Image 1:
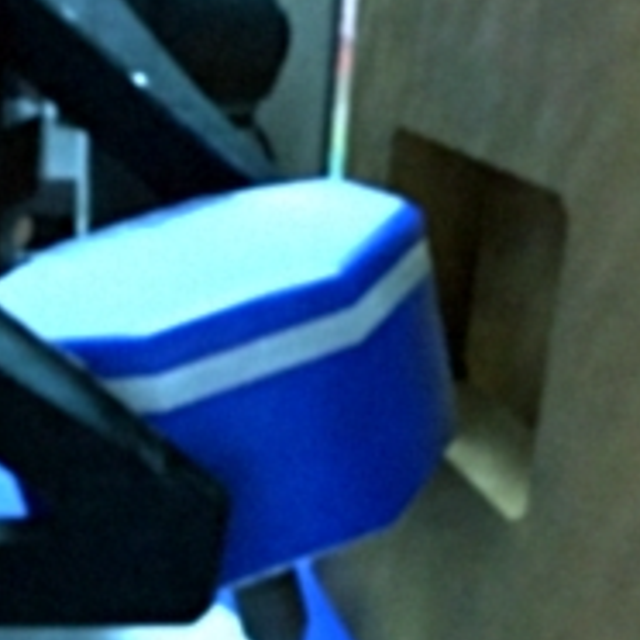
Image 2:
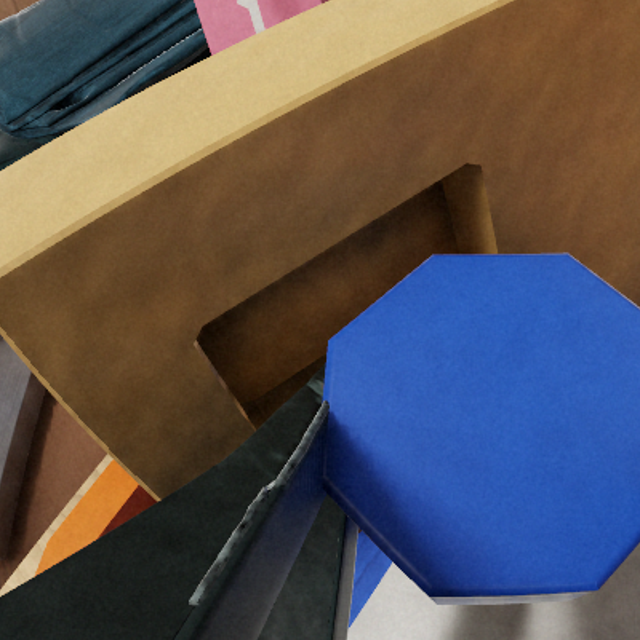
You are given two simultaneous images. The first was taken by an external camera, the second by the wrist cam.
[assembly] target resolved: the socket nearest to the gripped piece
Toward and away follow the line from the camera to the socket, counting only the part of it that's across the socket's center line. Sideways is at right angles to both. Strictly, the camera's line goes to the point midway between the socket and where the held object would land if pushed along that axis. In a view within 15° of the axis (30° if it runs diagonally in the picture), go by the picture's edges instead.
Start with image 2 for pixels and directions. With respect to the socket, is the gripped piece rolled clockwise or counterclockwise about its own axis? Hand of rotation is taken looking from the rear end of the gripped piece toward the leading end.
Counterclockwise
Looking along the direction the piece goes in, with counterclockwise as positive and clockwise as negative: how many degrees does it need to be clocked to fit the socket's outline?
-2°
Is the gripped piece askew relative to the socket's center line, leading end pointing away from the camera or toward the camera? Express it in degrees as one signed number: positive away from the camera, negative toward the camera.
-18
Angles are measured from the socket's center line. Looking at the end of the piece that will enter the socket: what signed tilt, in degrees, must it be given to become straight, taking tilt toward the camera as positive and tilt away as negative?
-18°
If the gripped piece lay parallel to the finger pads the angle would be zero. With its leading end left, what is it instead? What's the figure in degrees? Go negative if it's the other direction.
45
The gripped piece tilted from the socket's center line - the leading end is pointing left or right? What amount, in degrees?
1° left
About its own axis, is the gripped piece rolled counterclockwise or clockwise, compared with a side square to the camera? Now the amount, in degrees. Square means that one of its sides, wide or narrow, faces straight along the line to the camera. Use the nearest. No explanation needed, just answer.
14° clockwise
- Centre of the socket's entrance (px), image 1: (449, 304)
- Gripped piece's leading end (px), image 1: (403, 307)
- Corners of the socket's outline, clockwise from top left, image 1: (392, 121), (573, 198), (521, 531), (367, 375)
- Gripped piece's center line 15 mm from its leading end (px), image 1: (271, 354)
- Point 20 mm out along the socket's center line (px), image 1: (265, 305)
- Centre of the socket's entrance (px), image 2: (371, 315)
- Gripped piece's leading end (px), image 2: (390, 334)
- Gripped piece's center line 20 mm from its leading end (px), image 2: (491, 428)
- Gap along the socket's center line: 5.1 mm
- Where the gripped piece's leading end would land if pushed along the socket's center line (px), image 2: (371, 316)
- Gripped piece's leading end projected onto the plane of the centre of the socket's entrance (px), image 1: (449, 307)
